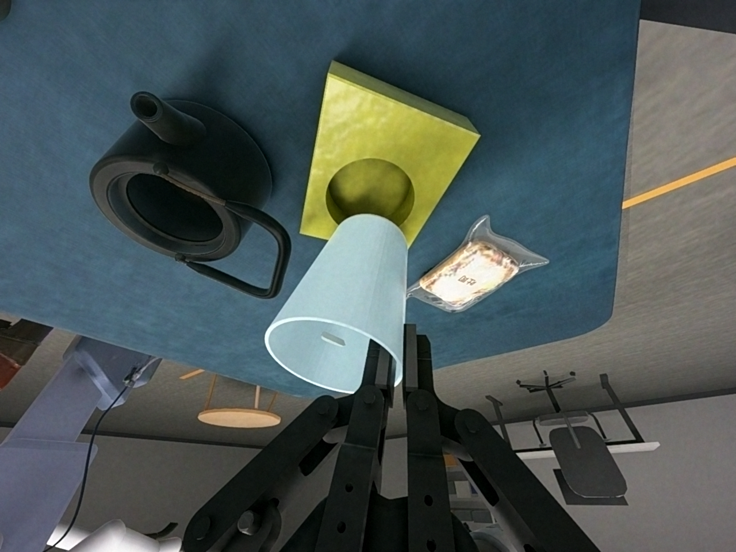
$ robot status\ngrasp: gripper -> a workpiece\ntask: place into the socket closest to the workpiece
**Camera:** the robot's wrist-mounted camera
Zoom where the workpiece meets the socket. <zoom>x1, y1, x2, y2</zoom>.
<zoom>250, 80, 580, 410</zoom>
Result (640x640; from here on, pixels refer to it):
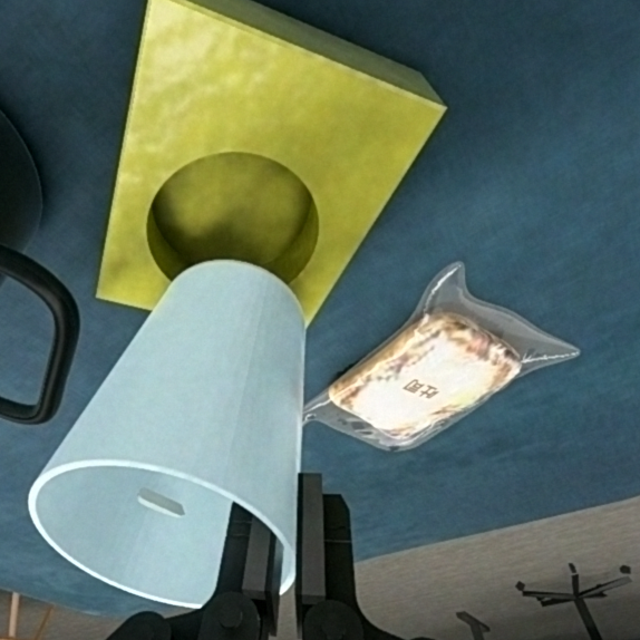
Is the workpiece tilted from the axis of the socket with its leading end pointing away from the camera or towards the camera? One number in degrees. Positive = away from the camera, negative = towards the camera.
7
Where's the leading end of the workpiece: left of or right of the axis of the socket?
Left
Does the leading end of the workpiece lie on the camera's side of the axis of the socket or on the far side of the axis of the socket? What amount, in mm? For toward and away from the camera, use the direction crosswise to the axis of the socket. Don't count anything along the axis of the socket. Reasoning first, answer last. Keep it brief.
Leading end at (232, 324), socket at (232, 237)
Gap along the axis ≈ 11.4 mm
Pushed straight in, it lands at (232, 306)
Its miss has a component of 68.8 px away from the camera
Scale that way ≈ 1.93 px/mm
Offset = 68.8 / 1.93 = 35.6 mm
So: 35.6 mm to the far side
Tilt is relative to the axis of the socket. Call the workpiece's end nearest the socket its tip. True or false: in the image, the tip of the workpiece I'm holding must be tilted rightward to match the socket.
False
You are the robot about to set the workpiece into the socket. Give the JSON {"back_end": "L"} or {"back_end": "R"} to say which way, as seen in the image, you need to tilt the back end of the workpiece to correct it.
{"back_end": "R"}
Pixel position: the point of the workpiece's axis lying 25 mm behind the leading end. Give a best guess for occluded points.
(220, 361)
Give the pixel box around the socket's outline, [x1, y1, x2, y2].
[146, 152, 319, 302]
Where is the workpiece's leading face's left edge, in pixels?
(163, 318)
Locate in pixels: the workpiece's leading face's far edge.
(233, 377)
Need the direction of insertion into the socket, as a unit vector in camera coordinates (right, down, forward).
[-0.02, -0.77, 0.64]
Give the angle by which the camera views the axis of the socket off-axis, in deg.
34
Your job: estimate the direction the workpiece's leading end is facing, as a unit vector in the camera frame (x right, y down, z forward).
[0.20, -0.67, 0.71]
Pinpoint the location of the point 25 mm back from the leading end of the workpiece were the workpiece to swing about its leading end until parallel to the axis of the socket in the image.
(234, 367)
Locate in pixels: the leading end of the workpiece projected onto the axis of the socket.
(233, 255)
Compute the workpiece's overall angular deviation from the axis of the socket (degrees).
14
